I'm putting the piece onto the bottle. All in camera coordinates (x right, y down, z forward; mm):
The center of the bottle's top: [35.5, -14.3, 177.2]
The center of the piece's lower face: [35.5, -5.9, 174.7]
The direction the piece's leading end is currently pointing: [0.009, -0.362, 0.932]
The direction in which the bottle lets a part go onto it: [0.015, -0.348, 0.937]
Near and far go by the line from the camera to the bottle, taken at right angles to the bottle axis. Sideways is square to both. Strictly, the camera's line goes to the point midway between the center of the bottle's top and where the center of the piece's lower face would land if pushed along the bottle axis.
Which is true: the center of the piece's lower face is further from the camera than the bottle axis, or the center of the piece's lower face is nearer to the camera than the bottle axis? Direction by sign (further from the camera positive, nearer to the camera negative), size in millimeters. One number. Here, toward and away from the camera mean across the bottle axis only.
5.9
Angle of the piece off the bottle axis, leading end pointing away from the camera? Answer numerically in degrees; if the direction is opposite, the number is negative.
-1
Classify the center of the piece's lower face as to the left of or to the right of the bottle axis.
Left
